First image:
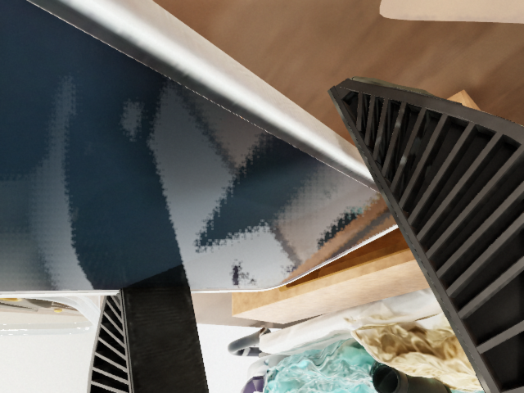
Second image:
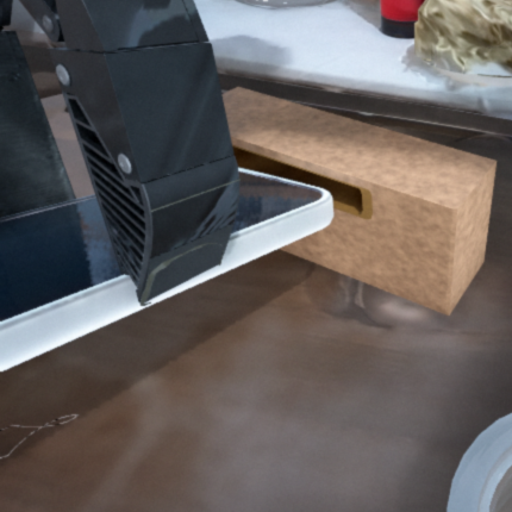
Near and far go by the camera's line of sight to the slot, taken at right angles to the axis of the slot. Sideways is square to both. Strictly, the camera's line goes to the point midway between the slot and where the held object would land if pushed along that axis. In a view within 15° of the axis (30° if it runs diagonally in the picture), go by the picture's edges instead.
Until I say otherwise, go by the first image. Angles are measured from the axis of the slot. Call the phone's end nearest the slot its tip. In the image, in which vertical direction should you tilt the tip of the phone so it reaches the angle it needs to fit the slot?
Down
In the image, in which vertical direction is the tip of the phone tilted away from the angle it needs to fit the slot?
Up
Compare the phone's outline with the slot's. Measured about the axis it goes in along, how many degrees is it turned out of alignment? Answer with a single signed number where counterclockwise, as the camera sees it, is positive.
+9 degrees
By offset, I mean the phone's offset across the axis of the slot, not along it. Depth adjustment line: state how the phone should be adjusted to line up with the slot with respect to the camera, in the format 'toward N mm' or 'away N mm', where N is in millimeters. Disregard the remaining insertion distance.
toward 3 mm
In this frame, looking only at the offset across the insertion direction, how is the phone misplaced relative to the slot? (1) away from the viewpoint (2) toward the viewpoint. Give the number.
1
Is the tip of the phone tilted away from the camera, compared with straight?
Yes
